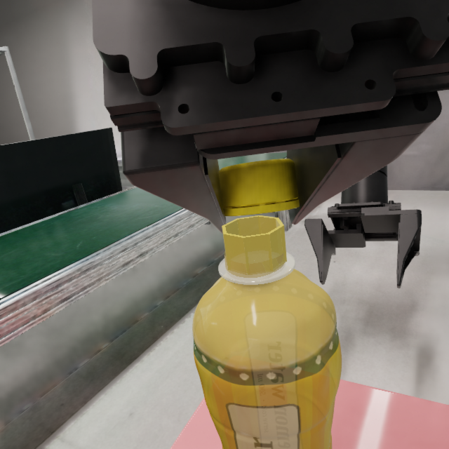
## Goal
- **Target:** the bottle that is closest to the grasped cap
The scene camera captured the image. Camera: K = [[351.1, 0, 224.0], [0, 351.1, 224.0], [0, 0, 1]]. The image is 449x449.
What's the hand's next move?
Tilt the grasped cap's top 14 degrees nearer to the camera, pivoting on its lower end. Move the grasped cap 4.4 mm to the left and 4.5 mm nearer to the camera. Then push it straight on.
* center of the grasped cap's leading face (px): (261, 210)
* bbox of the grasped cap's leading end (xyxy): [223, 205, 299, 216]
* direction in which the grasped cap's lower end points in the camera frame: [0.13, 0.99, 0.09]
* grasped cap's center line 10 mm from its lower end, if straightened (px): (258, 187)
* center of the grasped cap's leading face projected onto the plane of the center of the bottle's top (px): (262, 221)
